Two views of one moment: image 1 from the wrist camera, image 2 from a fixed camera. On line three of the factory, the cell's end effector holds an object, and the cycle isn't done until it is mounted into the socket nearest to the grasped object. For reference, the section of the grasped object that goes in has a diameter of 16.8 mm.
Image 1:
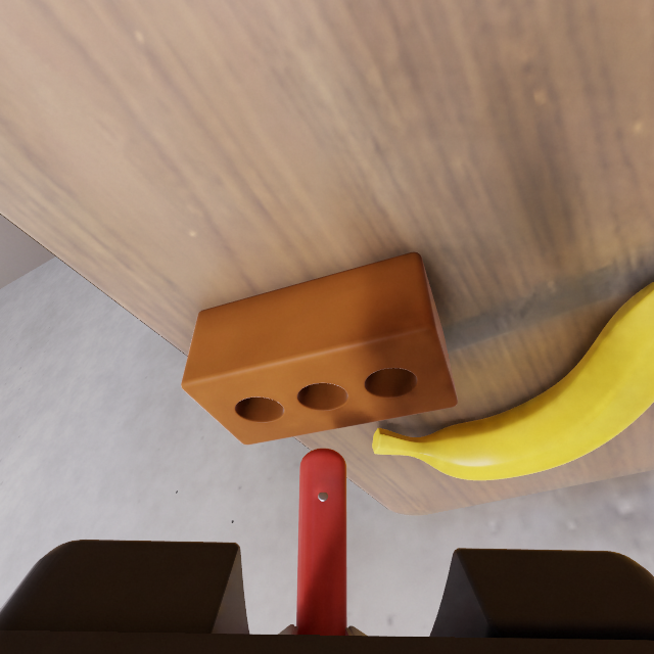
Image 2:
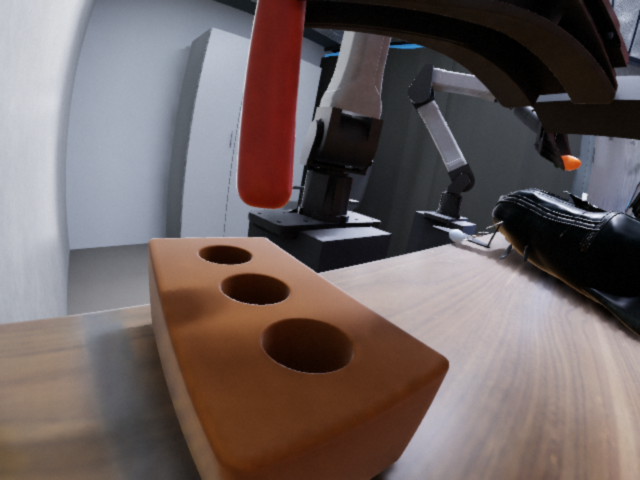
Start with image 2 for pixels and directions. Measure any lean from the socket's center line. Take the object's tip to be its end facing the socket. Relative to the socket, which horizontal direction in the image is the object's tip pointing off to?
Right
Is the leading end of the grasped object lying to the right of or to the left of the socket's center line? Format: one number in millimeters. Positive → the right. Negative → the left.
0.0
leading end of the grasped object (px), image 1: (323, 451)
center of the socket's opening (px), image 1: (322, 397)
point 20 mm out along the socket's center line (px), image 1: (323, 443)
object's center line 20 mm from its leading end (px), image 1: (322, 507)
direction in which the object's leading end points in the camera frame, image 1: [0.01, -0.79, 0.61]
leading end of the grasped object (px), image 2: (264, 207)
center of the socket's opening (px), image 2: (255, 287)
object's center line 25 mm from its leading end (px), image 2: (273, 112)
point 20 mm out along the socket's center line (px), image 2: (262, 219)
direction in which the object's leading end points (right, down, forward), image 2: [-0.11, 0.96, 0.26]
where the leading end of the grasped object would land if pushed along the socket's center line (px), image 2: (255, 287)
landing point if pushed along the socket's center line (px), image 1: (322, 397)
